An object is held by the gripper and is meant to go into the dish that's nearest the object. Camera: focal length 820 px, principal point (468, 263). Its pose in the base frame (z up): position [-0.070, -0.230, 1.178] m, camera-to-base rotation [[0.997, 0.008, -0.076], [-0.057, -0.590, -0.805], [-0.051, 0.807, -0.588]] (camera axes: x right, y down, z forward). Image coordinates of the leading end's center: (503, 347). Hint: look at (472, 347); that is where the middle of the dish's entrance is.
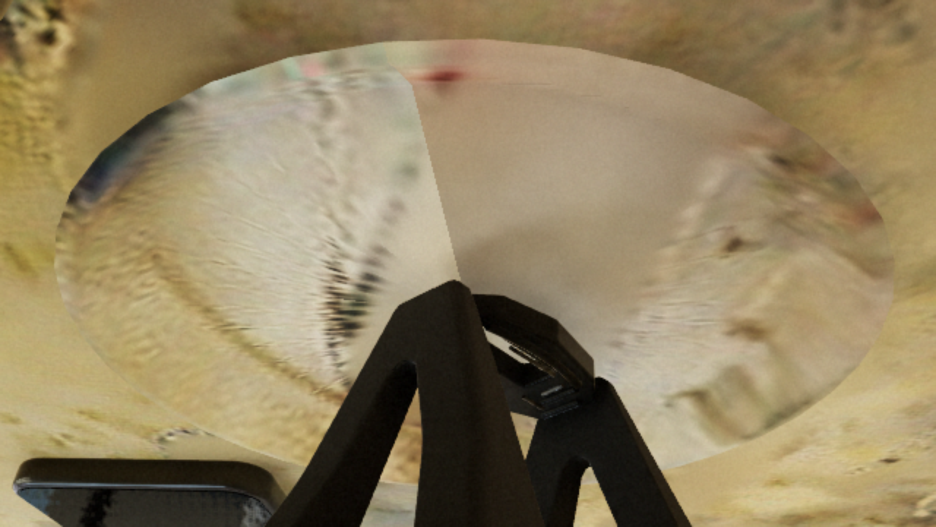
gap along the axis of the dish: 1.7 mm
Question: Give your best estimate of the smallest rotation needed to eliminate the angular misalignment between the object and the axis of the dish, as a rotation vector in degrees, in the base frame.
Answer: [0, 0, 0]
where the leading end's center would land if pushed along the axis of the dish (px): (503, 339)
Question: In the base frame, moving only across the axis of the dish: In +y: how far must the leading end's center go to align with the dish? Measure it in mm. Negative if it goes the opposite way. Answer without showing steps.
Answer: -3.2
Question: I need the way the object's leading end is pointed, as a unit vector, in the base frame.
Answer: [0.00, -0.01, -1.00]
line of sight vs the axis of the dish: 60 deg
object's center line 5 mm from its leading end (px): (502, 371)
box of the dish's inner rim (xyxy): [100, 71, 860, 481]
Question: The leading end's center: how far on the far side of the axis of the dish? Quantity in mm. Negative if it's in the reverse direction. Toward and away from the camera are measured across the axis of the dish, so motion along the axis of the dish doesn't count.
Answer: -3.5
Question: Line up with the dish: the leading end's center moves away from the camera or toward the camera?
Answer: away
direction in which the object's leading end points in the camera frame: [0.05, -0.80, 0.59]
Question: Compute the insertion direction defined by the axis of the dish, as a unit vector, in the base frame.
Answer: [0.00, 0.00, -1.00]
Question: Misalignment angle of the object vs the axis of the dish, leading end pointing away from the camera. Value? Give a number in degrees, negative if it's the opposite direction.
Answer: 0
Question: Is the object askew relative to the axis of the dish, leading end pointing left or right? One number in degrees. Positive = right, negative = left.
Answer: 0
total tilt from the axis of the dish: 0 deg
